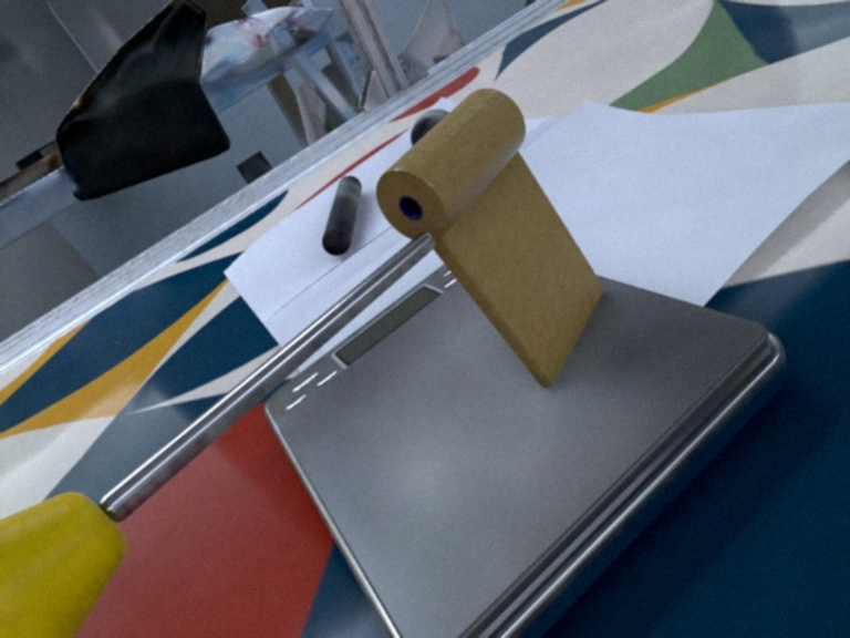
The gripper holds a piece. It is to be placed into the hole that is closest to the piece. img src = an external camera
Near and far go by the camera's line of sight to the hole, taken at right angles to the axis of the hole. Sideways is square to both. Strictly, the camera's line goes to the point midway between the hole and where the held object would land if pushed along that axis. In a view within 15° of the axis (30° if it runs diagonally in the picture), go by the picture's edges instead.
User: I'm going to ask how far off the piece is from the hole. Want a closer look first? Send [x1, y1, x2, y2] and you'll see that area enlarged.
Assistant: [320, 160, 490, 330]
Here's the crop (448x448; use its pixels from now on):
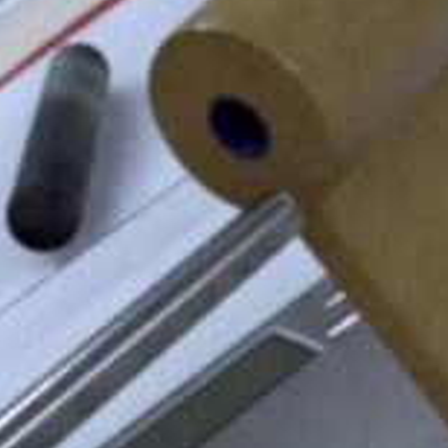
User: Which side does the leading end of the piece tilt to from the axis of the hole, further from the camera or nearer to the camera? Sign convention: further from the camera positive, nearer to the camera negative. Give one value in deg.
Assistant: +1.2
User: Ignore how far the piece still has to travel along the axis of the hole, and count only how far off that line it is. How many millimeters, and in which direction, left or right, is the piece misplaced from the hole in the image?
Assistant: 7.3 mm, right
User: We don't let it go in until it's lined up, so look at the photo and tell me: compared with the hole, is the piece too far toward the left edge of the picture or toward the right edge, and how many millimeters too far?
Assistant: Toward the right edge, 7.3 mm
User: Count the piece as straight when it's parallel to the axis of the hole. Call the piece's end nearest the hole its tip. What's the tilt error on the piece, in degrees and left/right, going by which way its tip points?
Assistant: 6.1° right
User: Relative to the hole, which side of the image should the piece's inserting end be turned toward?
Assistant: Left
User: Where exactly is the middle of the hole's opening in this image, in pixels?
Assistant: (238, 128)
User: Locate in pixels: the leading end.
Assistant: (287, 208)
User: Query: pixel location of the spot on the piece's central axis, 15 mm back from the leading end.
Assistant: (171, 307)
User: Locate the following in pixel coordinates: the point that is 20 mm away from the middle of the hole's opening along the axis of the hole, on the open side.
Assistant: (92, 277)
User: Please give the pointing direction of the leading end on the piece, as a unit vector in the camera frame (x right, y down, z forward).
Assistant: [0.59, -0.58, 0.57]
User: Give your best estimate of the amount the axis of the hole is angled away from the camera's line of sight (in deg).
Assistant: 49.7
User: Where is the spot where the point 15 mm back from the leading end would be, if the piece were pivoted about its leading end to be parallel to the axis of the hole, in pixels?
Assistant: (184, 324)
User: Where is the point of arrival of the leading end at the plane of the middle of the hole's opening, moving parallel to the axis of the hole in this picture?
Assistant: (300, 193)
